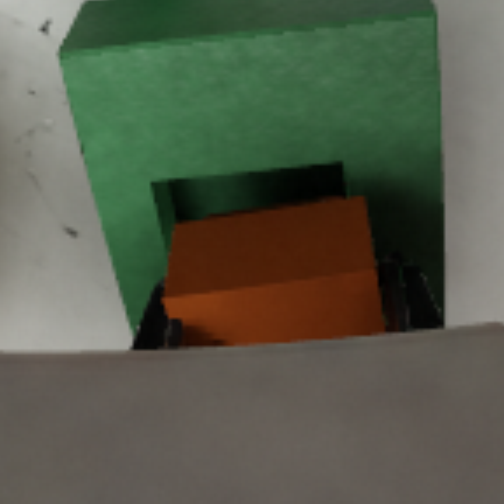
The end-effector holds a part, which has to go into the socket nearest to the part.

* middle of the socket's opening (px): [259, 249]
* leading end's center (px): [284, 263]
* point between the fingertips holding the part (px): [286, 291]
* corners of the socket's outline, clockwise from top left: [149, 181], [345, 161], [358, 308], [183, 324]
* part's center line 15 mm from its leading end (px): [285, 320]
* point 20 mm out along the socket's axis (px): [258, 323]
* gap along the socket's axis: 4 mm
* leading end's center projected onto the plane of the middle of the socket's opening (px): [284, 250]
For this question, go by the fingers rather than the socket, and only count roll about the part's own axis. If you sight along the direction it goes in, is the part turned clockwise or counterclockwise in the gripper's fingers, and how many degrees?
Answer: Counterclockwise, 5 degrees
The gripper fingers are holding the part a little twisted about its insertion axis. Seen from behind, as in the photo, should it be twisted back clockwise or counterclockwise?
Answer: Clockwise
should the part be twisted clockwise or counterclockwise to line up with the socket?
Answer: clockwise
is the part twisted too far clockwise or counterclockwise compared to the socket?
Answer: counterclockwise
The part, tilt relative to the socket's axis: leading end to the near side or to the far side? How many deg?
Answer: 1 degree to the near side
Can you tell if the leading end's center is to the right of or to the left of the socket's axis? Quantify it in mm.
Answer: 5 mm right
